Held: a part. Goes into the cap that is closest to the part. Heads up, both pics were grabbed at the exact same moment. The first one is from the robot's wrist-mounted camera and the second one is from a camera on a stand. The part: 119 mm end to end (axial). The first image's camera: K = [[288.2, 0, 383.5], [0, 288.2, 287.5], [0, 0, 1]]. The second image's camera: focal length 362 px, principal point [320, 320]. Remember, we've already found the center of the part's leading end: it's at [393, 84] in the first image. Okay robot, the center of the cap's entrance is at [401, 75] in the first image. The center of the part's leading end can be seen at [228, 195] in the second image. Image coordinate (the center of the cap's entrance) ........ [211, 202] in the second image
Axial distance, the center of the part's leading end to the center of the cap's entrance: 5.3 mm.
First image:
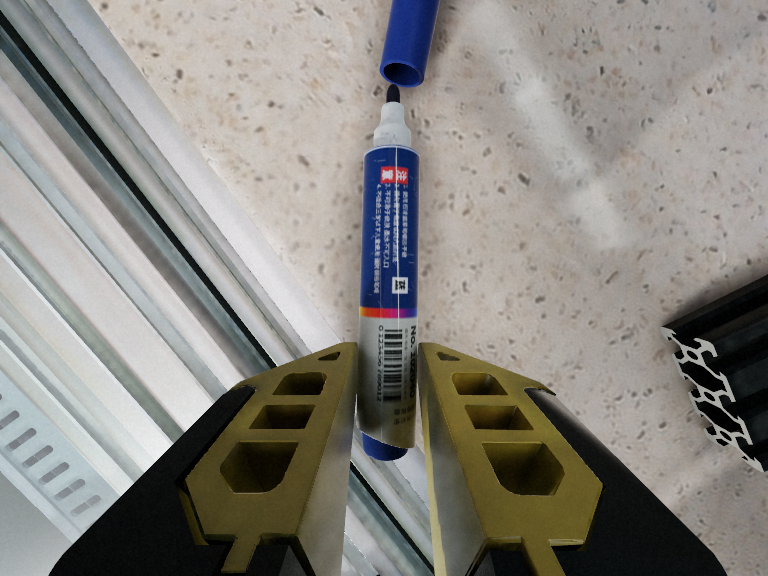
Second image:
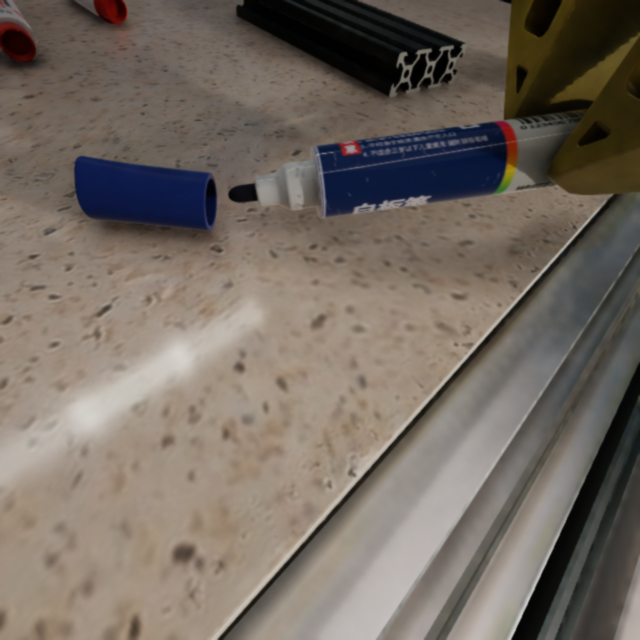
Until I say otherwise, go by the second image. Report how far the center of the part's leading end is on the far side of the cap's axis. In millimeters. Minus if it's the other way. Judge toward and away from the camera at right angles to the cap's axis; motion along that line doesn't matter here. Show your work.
The second image: leading end at [228, 195], cap at [211, 202]
The first image: leading end at [393, 84], cap at [401, 75]
Let g be the gap along the axis, d the offset away from the second image's camera, and s the offset downward in the second image
s ≈ -2.3 mm
In the second image it looks 4.4 mm out along the axis: 0.97 g + 0.22 d = 4.4
In the first image it looks -2.1 mm across the axis (right is positive): 0.86 d - 0.51 s = -2.1
Solving: g = 5.4 mm, d = -3.8 mm
Answer: -3.8
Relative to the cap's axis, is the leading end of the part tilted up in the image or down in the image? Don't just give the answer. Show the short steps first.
Leading end at [228, 195]
50 mm back along its center line: [408, 171]
If it were straight, that would be at [409, 215]
The difference has a component of 44.5 px up in the image
At about 3.83 px/mm, that's 44.5 / 3.83 = 11.6 mm
Its back end leans asin(11.6 / 50) = 13° that way, so its leading end points down in the image
Answer: down
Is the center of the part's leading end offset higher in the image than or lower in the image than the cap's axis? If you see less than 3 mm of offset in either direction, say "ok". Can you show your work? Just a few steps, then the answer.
Leading end at [228, 195], cap at [211, 202]
Gap along the axis ≈ 5.3 mm
Pushed straight in, it lands at [207, 193]
Its miss has a component of 8.7 px up in the image
Scale that way ≈ 3.85 px/mm
Offset = 8.7 / 3.85 = 2.3 mm
Answer: ok
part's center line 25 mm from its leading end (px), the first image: [391, 161]
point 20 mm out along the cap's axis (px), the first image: [389, 137]
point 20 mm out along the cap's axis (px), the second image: [282, 210]
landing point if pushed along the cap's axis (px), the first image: [396, 67]
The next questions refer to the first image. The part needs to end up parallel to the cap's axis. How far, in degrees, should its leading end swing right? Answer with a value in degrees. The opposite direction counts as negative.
10
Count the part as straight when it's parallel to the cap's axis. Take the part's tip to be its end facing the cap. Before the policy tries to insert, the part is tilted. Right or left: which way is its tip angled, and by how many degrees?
Left, 10 degrees
